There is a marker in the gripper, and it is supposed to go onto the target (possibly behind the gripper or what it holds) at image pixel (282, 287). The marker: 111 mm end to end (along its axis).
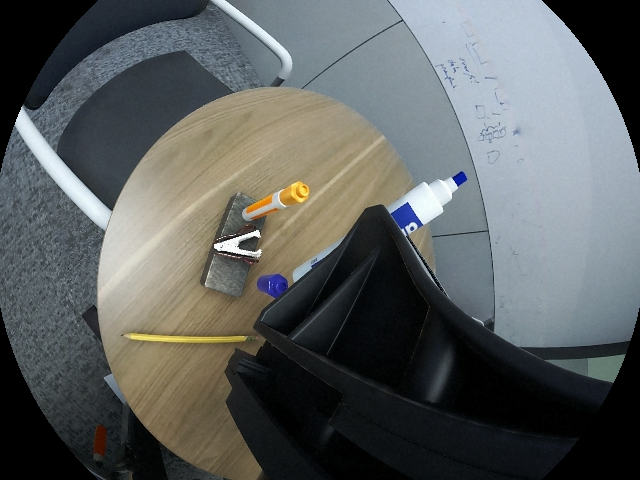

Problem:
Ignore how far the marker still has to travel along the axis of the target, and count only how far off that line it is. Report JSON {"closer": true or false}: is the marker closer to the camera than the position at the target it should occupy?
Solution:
{"closer": true}
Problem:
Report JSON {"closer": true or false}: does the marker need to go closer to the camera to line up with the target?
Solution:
{"closer": false}
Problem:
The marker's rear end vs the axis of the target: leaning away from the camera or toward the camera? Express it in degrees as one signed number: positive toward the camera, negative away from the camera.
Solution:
-8
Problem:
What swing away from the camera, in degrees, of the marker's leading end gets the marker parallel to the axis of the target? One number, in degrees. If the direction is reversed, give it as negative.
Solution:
8
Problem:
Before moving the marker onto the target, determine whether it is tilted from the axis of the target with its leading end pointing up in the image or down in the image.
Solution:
Down
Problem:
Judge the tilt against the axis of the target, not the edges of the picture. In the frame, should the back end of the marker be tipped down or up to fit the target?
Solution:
down
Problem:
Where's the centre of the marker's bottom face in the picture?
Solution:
(302, 280)
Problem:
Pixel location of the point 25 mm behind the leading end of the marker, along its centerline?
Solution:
(332, 262)
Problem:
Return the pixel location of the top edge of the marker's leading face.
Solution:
(299, 268)
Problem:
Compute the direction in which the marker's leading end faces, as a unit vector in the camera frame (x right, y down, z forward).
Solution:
[-0.72, 0.51, 0.47]
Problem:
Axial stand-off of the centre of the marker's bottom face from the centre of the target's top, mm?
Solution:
30.5 mm
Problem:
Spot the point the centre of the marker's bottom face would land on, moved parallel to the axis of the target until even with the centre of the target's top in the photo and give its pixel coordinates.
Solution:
(278, 278)
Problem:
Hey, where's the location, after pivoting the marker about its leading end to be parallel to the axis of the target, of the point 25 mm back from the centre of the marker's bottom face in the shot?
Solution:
(330, 283)
